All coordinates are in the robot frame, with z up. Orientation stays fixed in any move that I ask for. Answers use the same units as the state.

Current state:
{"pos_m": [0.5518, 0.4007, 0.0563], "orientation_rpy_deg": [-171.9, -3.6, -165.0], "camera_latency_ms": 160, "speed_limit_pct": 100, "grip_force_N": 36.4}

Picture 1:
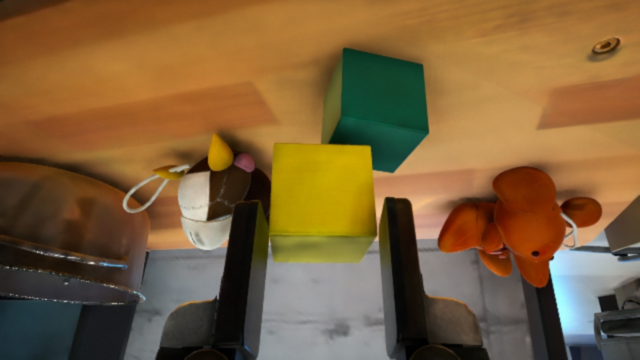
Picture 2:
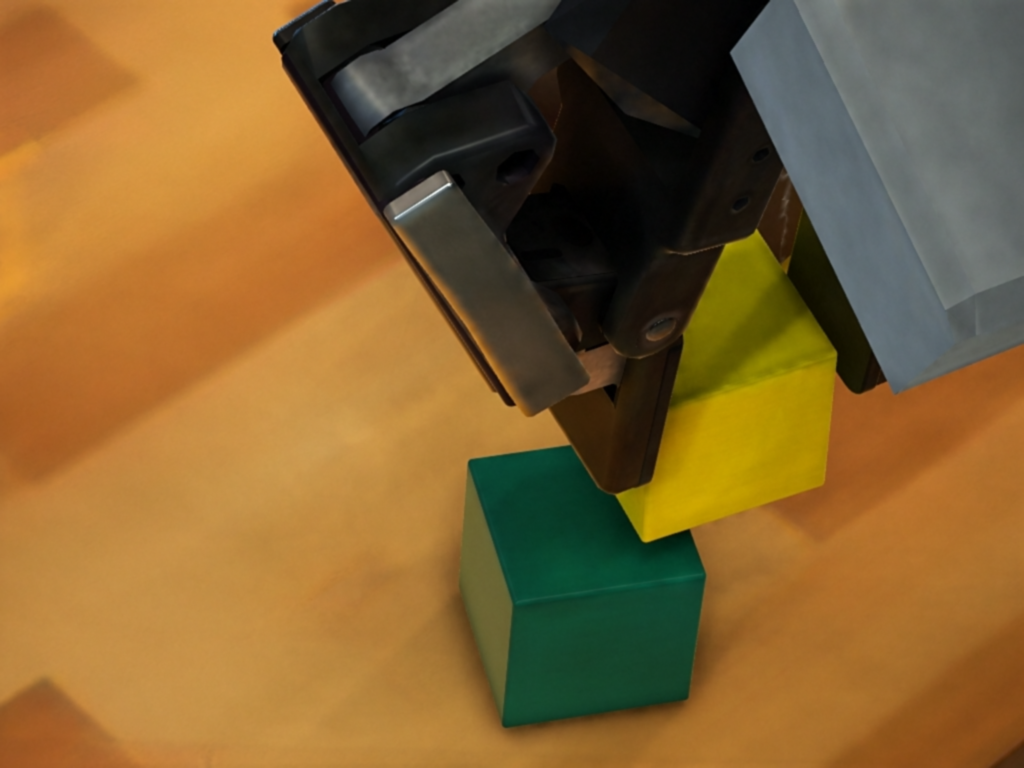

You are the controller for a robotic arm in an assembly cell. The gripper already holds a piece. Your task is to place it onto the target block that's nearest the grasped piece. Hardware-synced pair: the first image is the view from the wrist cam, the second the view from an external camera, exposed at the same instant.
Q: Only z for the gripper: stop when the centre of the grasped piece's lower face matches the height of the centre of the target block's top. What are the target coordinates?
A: [0.5518, 0.4007, 0.0485]
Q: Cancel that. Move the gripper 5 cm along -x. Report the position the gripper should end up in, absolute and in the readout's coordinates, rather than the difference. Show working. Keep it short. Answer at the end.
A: Now at [0.5518, 0.4007, 0.0563]
Move by [-0.0500, 0.0000, 0.0000]
x: 0.5518 - 0.0500 = 0.5018
y: 0.4007 + 0.0000 = 0.4007
z: 0.0563 + 0.0000 = 0.0563
So: [0.5018, 0.4007, 0.0563]
